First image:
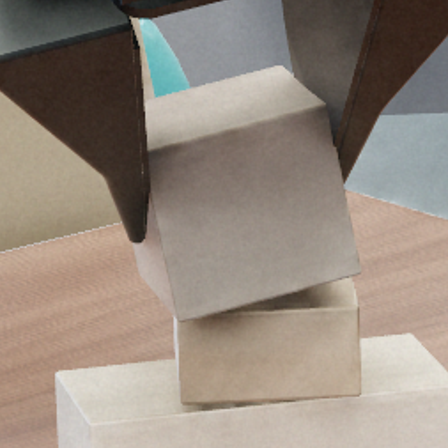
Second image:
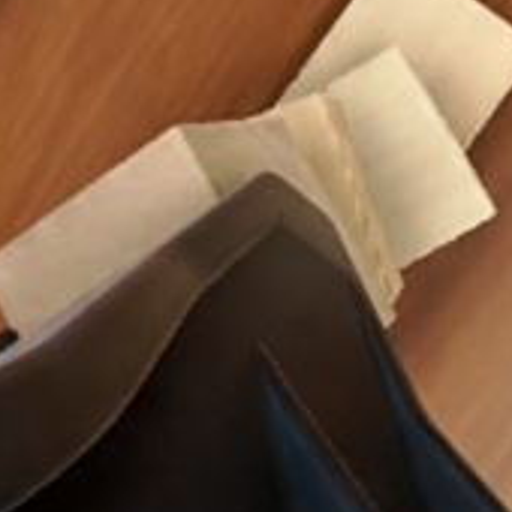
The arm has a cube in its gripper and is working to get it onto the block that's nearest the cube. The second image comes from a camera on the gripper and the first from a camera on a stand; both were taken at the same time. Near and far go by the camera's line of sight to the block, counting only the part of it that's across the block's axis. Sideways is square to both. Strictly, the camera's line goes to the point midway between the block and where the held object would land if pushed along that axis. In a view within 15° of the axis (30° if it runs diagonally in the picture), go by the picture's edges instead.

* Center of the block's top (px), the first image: [263, 283]
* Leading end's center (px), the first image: [249, 275]
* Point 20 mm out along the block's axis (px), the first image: [258, 162]
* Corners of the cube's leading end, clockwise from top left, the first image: [138, 276], [316, 229], [364, 274], [179, 324]
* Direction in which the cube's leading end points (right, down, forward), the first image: [0.20, 0.93, 0.30]
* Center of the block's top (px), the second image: [255, 233]
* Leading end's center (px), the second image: [245, 272]
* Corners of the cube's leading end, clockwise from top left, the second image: [108, 230], [282, 115], [399, 316], [212, 413]
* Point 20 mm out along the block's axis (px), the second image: [211, 249]
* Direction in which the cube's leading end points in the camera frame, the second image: [0.30, -0.04, 0.95]
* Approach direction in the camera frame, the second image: [0.16, 0.03, 0.99]
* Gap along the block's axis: 2.7 mm
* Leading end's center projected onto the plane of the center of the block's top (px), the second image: [250, 269]
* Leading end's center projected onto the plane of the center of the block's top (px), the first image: [250, 292]
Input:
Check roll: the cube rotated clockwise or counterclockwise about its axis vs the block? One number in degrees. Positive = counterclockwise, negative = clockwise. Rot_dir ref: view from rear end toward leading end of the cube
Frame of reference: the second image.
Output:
11
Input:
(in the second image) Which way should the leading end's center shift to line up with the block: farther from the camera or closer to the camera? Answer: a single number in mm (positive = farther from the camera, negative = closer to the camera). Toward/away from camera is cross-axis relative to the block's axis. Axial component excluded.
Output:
-2.7
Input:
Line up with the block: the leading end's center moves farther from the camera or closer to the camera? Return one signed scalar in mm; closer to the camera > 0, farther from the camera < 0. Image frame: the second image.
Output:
2.7
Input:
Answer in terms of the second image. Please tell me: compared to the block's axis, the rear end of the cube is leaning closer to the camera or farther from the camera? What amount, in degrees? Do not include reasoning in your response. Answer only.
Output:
Farther, 9°
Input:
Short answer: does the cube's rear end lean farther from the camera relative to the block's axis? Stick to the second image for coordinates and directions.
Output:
Yes
